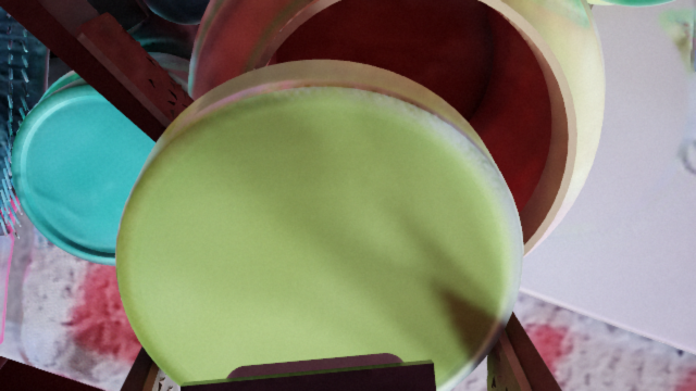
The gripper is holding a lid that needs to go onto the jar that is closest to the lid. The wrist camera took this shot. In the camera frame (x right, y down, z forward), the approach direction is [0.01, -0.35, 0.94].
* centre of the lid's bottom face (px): (321, 242)
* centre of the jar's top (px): (405, 153)
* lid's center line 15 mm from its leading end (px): (322, 278)
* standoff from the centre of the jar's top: 10.0 mm
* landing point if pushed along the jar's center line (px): (323, 225)

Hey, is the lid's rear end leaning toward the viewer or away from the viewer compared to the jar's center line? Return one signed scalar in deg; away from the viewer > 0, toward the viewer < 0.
6

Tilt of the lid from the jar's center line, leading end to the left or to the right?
left

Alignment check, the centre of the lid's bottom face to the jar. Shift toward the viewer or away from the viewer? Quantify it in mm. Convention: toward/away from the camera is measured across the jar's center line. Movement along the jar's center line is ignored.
toward, 17.4 mm

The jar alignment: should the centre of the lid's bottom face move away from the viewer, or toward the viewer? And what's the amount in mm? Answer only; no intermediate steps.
toward, 17.4 mm
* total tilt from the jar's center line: 7 degrees
